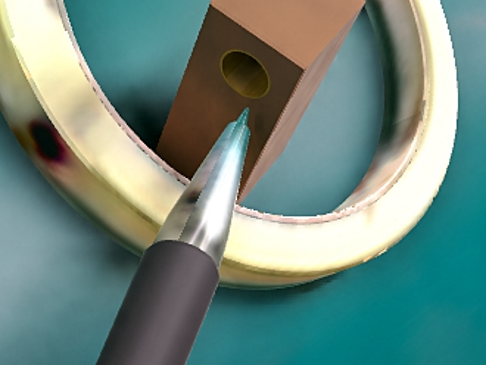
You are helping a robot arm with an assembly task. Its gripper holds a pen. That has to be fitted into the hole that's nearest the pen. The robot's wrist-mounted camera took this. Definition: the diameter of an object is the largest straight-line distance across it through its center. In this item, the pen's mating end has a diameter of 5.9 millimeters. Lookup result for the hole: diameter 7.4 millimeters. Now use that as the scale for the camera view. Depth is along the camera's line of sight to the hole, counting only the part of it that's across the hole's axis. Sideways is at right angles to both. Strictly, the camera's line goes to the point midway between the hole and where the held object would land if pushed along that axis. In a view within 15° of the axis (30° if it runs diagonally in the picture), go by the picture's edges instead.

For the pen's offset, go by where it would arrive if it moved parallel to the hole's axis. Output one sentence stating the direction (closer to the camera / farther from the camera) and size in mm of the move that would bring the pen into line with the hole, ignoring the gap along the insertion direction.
Move it 1.7 mm closer to the camera.
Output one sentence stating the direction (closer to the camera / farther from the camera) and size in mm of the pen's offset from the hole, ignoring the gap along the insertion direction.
The pen is 1.7 mm farther from the camera.
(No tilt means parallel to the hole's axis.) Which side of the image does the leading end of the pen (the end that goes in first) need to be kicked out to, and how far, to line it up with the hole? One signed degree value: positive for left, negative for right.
-15°
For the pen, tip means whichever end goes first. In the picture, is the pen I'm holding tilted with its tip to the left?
Yes
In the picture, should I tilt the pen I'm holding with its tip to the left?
No
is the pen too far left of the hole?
no
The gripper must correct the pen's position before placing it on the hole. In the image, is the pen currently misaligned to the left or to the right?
To the right
